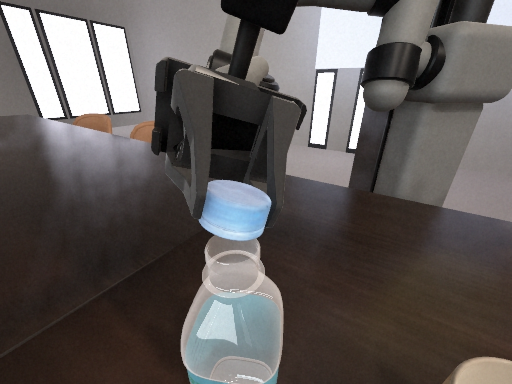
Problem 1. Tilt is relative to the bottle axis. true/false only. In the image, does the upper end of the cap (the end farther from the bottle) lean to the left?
false

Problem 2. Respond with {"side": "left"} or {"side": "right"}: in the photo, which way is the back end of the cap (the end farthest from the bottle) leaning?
{"side": "right"}

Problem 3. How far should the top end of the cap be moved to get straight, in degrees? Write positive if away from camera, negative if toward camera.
-4.6°

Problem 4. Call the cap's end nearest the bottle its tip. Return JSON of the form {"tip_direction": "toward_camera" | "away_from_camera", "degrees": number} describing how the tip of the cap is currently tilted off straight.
{"tip_direction": "toward_camera", "degrees": 4.6}
